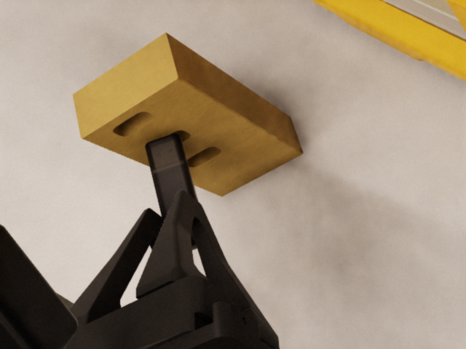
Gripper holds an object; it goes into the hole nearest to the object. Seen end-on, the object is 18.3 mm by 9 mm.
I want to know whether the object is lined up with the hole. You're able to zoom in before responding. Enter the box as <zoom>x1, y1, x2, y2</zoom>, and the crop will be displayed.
<zoom>120, 110, 220, 210</zoom>
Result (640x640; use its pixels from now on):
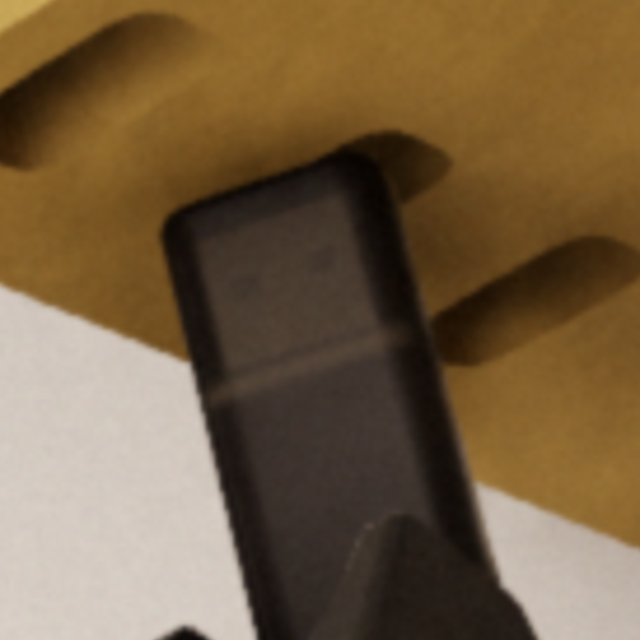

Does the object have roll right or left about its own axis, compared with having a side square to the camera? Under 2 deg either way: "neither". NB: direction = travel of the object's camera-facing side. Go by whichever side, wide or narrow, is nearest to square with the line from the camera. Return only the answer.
left
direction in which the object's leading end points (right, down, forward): [-0.26, -0.87, 0.42]
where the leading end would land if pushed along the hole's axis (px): [270, 183]
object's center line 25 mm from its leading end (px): [345, 478]
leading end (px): [274, 197]
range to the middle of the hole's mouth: 36.2 cm

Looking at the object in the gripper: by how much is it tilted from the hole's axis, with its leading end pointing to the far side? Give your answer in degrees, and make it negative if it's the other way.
-1
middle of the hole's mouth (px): [323, 204]
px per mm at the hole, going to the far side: 6.3
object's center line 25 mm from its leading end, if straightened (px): [344, 477]
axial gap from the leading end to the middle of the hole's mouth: 1.3 mm

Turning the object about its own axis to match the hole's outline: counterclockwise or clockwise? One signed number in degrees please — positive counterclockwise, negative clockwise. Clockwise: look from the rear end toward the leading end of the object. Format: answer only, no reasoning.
22

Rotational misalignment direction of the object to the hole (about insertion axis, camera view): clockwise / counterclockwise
clockwise

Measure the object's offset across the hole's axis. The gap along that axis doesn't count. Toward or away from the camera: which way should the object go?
Away from the camera

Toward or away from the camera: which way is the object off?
Toward the camera
